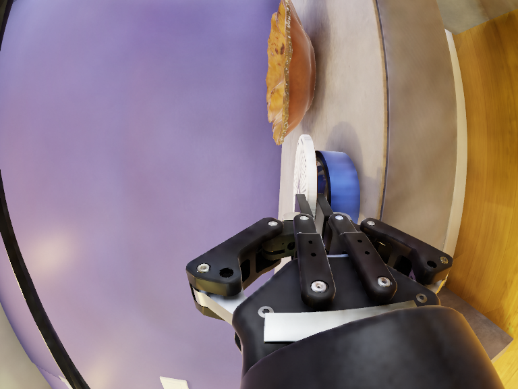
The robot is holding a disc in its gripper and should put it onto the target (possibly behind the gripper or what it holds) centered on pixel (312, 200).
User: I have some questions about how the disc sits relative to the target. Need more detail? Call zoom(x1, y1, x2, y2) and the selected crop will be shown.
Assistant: zoom(190, 80, 440, 330)
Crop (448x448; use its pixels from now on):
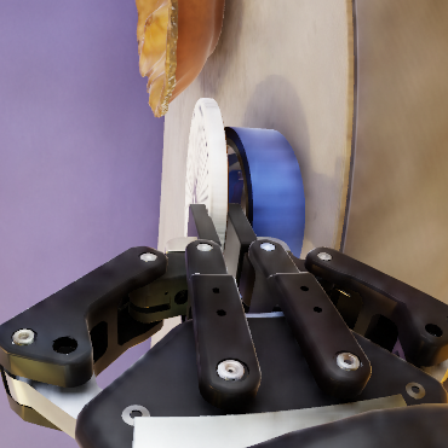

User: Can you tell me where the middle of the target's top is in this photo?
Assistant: (218, 216)

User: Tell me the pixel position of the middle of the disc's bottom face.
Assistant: (209, 200)

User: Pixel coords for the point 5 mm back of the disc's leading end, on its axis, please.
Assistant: (199, 200)

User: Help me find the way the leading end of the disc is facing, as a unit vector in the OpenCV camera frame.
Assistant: [1.00, 0.03, -0.06]

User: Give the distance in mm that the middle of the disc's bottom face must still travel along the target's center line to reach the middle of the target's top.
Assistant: 7 mm

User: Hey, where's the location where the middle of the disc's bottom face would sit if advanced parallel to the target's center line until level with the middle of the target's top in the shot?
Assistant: (221, 201)

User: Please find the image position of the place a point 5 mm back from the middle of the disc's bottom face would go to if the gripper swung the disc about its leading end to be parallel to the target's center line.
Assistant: (200, 200)

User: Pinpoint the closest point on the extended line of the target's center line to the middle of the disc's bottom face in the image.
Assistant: (206, 216)

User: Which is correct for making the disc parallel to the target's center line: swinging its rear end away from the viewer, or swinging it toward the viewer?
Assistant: Toward

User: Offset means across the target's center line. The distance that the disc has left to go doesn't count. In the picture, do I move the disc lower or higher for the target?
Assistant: Move it lower in the picture.

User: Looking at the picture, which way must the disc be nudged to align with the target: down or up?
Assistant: Down

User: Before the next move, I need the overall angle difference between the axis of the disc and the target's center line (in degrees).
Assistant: 7°
